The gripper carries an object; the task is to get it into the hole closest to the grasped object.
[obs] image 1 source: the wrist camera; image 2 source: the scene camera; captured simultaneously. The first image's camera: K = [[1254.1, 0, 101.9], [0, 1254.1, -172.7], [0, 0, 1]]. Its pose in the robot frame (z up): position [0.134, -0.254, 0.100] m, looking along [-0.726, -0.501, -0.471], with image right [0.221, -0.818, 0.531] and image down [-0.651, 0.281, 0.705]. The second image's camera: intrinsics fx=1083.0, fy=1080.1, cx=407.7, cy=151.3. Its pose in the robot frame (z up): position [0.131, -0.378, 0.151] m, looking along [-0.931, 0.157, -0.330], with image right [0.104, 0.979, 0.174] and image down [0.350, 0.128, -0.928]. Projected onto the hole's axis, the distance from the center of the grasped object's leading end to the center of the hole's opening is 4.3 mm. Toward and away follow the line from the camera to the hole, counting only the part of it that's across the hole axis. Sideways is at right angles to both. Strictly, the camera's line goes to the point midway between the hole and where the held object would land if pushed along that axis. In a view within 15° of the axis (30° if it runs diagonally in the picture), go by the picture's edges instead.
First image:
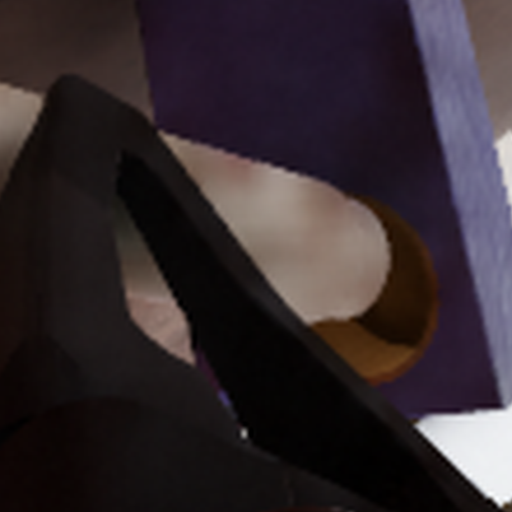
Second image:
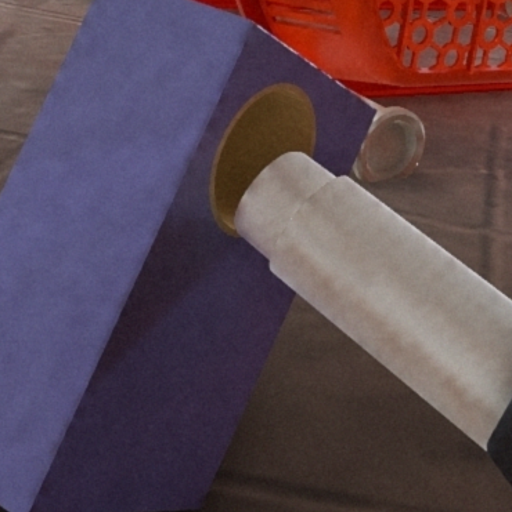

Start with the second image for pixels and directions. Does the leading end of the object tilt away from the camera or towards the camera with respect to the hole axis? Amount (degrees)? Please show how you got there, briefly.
If it were straight, the object would be seen about 57° from end-on
It's seen about 69° from end-on
Its back end leans 69 - 57 = 12° away from the camera, so its leading end points towards the camera
Answer: 12° towards

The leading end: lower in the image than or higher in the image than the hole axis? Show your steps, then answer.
Leading end at (268, 190), hole at (265, 161)
Gap along the axis ≈ 4.3 mm
Pushed straight in, it lands at (250, 183)
Its miss has a component of 26.2 px down in the image
Scale that way ≈ 5.34 px/mm
Offset = 26.2 / 5.34 = 4.9 mm
Answer: lower

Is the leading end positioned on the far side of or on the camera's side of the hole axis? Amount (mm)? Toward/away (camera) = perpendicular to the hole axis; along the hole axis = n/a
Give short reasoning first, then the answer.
The second image: leading end at (268, 190), hole at (265, 161)
The first image: leading end at (342, 258), hole at (348, 287)
Let g be the gap along the axis, d the offset away from the second image's camera, and s the offset downward in the second image
s ≈ 4.9 mm
In the second image it looks 2.6 mm out along the axis: 0.83 g + 0.56 d - 0.01 s = 2.6
In the first image it looks -0.8 mm out along the axis: 0.36 g + 0.92 d - 0.17 s = -0.8
Solving: g = 4.3 mm, d = -1.6 mm
Answer: 1.6 mm to the camera's side

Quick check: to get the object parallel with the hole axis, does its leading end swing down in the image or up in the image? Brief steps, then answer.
Leading end at (268, 190)
50 mm back along its center line: (481, 360)
If it were straight, that would be at (503, 292)
The difference has a component of 73.6 px down in the image
At about 5.98 px/mm, that's 73.6 / 5.98 = 12.3 mm
Its back end leans asin(12.3 / 50) = 14° that way, so its leading end points up in the image
Answer: down
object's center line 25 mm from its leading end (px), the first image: (250, 237)
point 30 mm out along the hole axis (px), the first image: (280, 312)
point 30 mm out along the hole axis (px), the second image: (397, 216)
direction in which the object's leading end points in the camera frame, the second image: [-0.77, -0.58, 0.28]
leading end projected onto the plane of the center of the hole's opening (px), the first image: (351, 255)

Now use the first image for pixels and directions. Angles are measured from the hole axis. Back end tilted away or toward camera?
away

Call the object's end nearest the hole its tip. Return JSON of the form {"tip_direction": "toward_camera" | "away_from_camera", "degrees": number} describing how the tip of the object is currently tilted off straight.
{"tip_direction": "toward_camera", "degrees": 10}
